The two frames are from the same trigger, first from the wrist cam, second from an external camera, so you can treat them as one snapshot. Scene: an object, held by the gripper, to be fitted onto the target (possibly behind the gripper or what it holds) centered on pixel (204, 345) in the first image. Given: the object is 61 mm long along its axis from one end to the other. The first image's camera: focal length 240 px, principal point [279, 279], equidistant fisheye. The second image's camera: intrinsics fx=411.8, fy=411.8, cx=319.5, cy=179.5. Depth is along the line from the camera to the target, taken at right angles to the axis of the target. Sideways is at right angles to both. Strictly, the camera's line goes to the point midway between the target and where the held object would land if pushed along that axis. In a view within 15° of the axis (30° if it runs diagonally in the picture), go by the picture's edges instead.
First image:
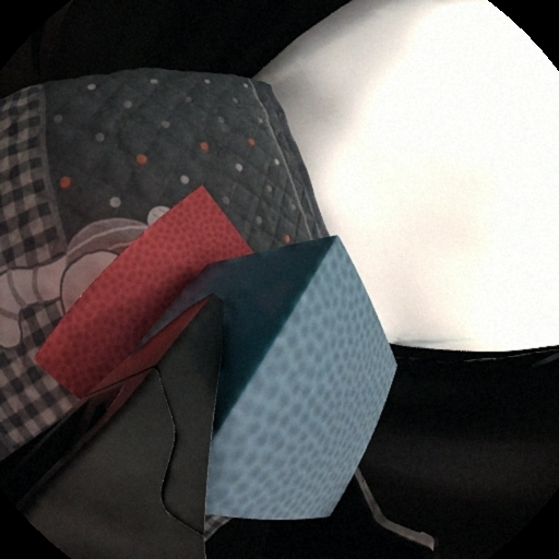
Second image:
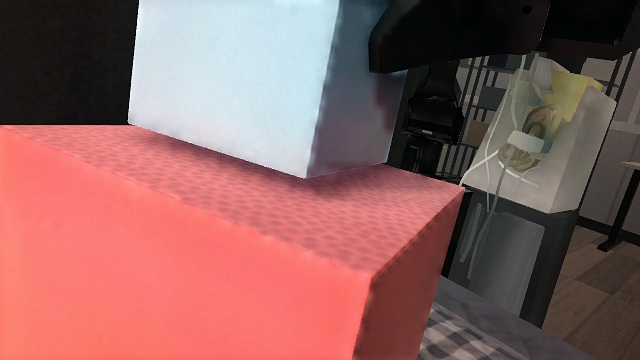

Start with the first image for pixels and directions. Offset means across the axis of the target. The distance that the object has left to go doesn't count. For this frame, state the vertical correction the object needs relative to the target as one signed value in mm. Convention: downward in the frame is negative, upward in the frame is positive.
+6.7 mm
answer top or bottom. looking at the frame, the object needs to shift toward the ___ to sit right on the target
top
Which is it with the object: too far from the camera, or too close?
Too far from the camera, 4.2 mm.
